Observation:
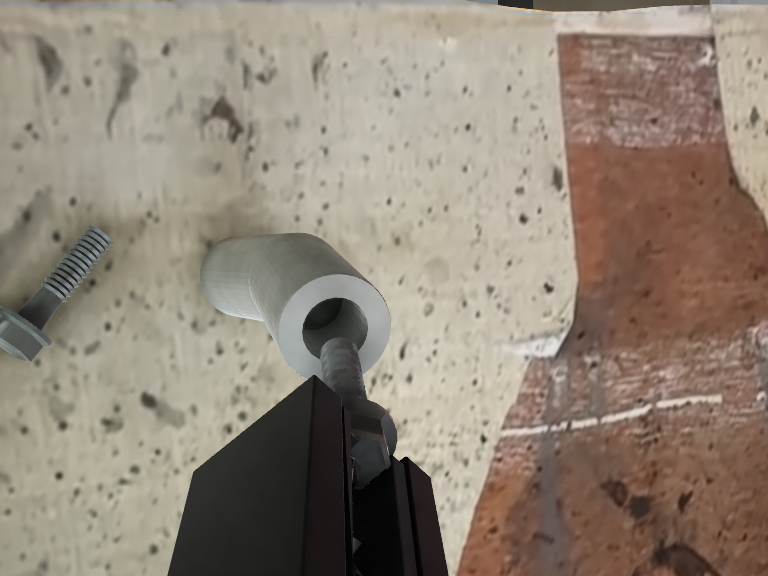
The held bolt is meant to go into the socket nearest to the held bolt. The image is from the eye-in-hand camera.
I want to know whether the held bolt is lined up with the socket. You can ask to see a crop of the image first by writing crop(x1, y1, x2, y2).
crop(240, 260, 430, 450)
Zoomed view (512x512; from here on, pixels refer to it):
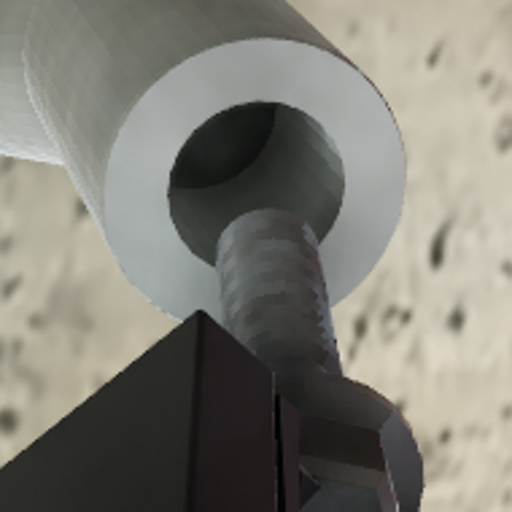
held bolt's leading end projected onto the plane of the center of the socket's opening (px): [261, 246]
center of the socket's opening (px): [257, 188]

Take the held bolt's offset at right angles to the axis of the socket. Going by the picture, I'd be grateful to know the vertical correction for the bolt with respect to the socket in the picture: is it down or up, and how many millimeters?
Up, 4.6 mm

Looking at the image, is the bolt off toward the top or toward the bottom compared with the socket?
It's off toward the bottom of the image.

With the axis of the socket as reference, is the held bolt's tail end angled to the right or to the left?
left

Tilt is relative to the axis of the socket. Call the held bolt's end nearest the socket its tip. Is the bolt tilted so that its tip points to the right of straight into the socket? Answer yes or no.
yes
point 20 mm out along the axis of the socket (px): [324, 275]
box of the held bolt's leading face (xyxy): [215, 208, 319, 300]
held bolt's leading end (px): [267, 254]

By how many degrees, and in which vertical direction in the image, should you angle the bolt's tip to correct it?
9° down

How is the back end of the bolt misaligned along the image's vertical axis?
Tilted down
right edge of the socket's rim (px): [345, 181]
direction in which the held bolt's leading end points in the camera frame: [-0.12, -0.40, 0.91]
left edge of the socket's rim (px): [167, 196]
